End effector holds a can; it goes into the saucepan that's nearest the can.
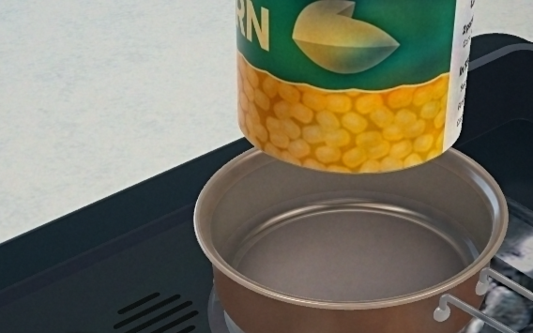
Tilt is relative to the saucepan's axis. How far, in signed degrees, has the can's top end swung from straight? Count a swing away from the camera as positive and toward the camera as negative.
+3°
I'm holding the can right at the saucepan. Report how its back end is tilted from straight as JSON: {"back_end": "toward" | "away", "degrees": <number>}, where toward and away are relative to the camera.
{"back_end": "away", "degrees": 3}
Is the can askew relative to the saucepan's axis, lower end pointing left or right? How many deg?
left, 3 degrees
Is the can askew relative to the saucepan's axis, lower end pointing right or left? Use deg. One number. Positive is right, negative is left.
-3
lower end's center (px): (348, 119)
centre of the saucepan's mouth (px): (349, 206)
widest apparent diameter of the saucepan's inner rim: 292 px
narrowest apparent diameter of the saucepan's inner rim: 168 px
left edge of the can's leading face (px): (237, 116)
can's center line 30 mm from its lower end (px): (352, 25)
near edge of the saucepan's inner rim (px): (351, 301)
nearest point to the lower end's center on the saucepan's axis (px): (347, 119)
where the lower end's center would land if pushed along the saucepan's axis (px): (350, 206)
